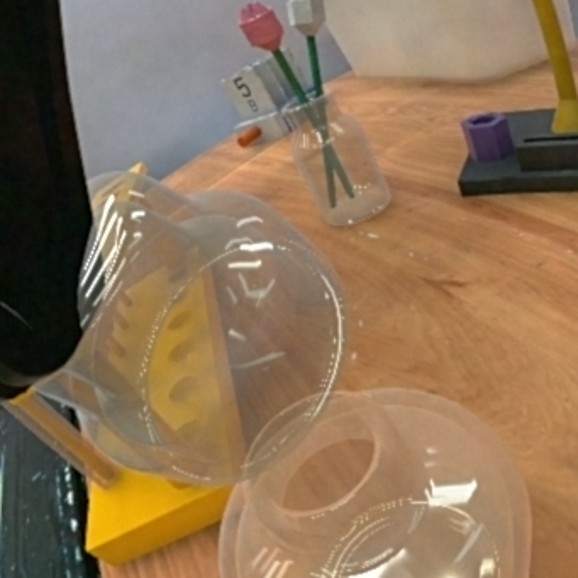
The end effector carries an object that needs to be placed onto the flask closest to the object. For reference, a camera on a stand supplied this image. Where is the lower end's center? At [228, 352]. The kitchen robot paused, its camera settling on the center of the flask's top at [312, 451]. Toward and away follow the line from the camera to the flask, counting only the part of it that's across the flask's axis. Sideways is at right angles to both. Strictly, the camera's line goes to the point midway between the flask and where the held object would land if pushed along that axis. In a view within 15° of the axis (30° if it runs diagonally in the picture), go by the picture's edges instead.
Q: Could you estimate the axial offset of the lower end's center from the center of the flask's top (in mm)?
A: 26.4

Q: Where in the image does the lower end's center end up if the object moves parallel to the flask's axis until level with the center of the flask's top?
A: [303, 453]

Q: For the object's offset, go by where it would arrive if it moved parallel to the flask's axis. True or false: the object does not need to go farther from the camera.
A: True

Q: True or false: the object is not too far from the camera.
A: False

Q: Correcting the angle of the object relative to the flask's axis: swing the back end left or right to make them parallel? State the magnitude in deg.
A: 17.7° right

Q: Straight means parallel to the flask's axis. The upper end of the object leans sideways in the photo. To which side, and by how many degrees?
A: Left, 17.7°

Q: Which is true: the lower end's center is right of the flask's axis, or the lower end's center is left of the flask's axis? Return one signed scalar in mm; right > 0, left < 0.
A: -1.5

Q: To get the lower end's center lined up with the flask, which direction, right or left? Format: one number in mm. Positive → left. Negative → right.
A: -1.5

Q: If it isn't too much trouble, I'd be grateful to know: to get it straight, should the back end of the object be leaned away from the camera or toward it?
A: Away

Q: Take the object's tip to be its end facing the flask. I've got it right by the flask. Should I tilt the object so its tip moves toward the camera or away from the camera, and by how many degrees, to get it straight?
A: Tip toward the camera, 17.2°
